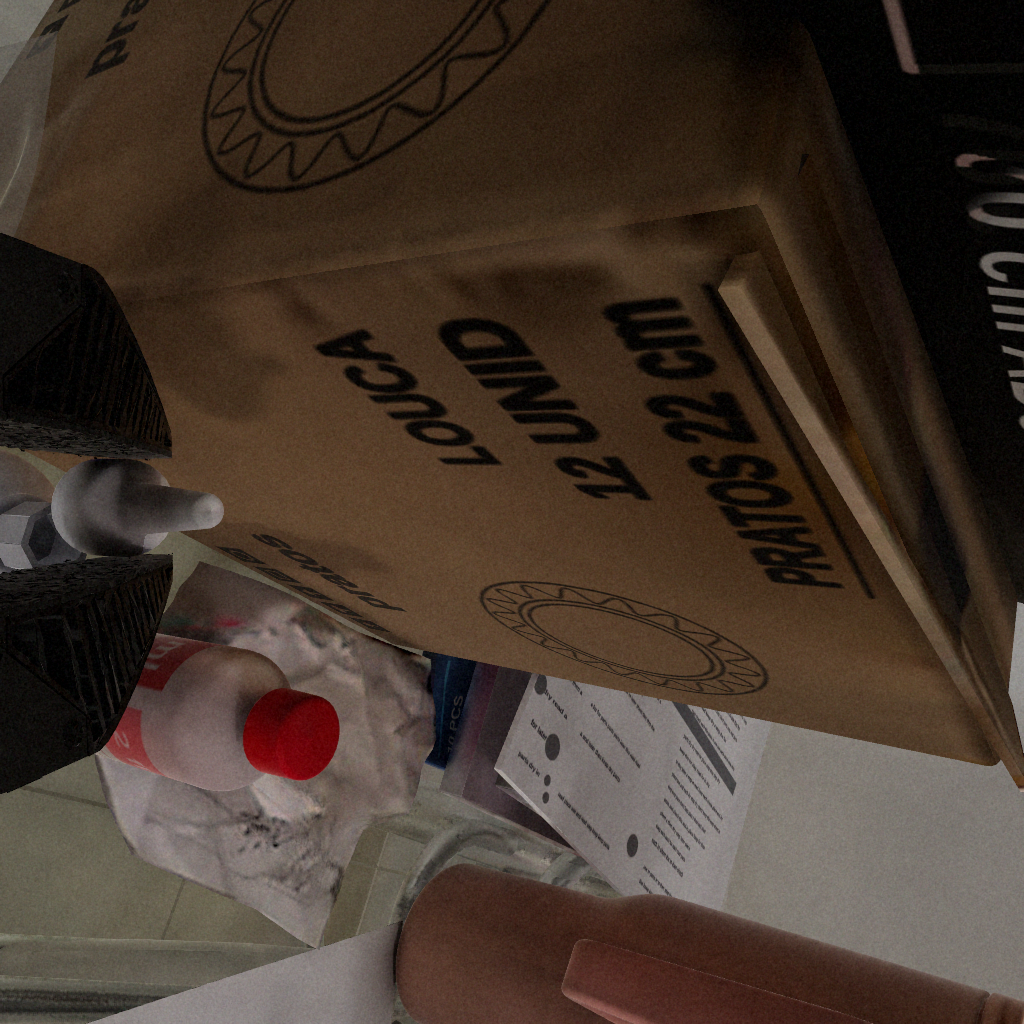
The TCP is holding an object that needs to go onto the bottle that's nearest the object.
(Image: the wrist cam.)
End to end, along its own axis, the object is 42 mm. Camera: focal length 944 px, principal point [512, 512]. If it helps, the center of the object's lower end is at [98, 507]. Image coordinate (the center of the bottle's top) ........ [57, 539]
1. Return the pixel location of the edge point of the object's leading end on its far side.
[144, 511]

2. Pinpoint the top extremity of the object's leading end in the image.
[102, 458]

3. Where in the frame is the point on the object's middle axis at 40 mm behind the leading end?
[203, 510]

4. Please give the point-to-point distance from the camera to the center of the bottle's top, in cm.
21.0 cm

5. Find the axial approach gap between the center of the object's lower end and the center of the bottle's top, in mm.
5.7 mm

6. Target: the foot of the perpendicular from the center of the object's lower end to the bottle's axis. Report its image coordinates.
[73, 541]

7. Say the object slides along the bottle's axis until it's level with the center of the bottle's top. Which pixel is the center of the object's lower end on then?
[82, 506]

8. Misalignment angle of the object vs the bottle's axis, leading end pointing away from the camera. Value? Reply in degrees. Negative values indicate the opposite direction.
+6

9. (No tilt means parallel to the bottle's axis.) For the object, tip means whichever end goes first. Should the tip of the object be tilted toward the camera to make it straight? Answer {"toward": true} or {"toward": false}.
{"toward": true}

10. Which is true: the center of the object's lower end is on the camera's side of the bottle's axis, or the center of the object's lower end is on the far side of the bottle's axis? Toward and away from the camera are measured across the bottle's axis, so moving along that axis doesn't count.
far side

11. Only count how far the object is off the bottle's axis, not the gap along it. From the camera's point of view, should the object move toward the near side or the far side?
Toward the near side.

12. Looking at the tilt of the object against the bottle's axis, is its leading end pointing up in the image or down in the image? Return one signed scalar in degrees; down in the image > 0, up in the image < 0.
0

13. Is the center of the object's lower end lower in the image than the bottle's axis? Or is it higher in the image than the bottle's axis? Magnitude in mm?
higher, 7.2 mm
